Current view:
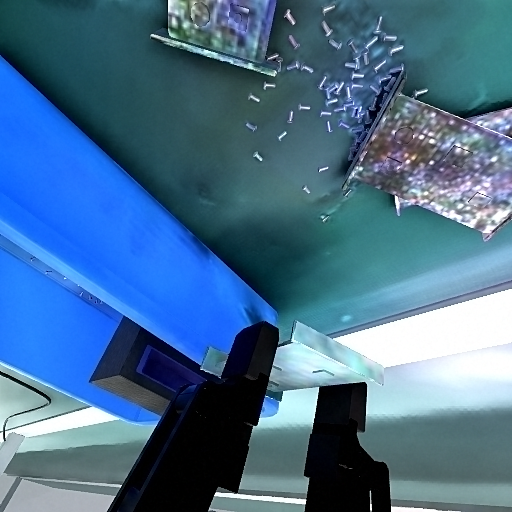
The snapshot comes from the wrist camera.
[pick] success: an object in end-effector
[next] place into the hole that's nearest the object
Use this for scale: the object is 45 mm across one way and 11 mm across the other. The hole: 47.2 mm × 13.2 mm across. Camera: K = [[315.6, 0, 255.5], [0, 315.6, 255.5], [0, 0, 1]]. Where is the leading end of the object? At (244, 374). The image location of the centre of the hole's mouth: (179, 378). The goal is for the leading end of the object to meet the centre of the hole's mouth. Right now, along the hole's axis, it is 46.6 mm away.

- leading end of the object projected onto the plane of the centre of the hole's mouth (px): (181, 385)
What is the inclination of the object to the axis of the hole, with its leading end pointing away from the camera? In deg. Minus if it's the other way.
19
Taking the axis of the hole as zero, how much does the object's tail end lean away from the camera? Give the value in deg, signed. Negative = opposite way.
-19
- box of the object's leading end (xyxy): [199, 345, 283, 402]
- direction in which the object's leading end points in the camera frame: [-0.53, 0.39, 0.75]
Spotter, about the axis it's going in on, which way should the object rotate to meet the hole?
Clockwise
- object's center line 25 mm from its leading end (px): (274, 368)
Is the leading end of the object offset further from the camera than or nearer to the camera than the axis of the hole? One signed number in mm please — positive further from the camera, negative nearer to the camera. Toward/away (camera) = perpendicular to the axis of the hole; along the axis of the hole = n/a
1
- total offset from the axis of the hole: 4 mm
